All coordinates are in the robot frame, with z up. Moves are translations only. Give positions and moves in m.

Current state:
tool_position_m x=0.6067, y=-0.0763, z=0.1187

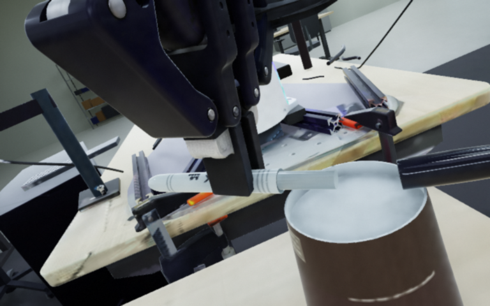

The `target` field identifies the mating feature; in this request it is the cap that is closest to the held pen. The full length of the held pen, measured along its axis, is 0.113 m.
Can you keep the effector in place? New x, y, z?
x=0.6067, y=-0.0763, z=0.1187
